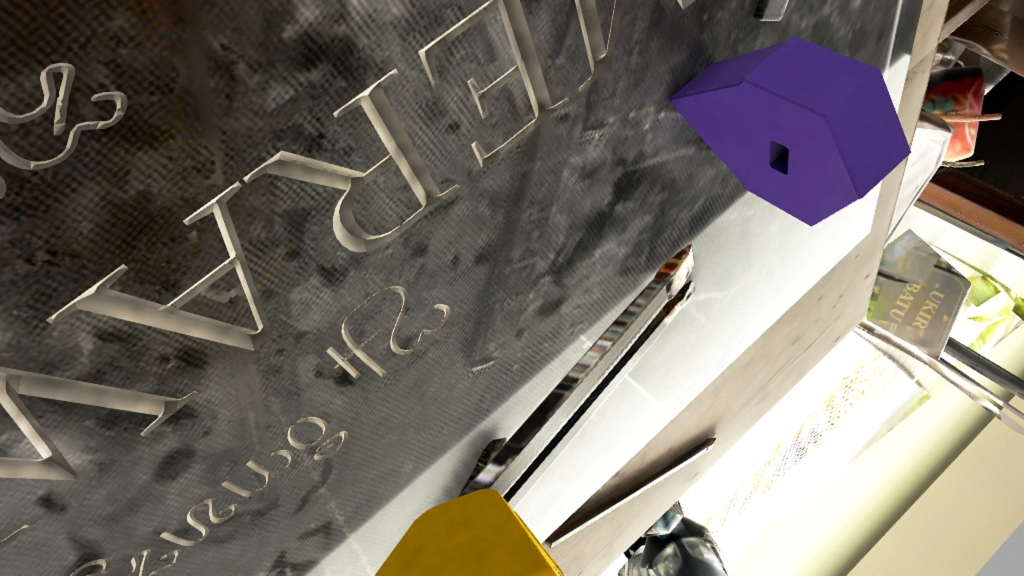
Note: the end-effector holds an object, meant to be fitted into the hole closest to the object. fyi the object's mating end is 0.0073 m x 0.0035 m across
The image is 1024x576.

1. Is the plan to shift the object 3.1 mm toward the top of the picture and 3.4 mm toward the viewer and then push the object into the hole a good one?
Not yet. That move goes the wrong way. Tilt the object's back end 6.4° toward the top of the picture and 6.0° away from the viewer, pivoting on its leading end. Twist it 3.3° clockwise, as seen from its back end. Move the object 3.1 mm toward the top of the picture and 3.4 mm away from the viewer. Then guide it straight in.
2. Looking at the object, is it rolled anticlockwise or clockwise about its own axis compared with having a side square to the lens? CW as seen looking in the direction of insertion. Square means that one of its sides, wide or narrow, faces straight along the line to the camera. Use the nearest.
Anticlockwise
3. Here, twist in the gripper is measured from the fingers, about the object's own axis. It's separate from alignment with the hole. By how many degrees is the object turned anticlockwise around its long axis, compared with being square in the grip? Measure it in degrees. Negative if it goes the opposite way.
2.9
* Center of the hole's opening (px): [778, 157]
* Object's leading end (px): [692, 253]
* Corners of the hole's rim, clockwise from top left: [770, 139], [789, 148], [787, 176], [769, 166]
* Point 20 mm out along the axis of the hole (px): [717, 211]
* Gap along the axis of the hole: 32.6 mm
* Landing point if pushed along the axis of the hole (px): [795, 161]
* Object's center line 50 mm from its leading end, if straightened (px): [517, 409]
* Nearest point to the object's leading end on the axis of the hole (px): [677, 247]
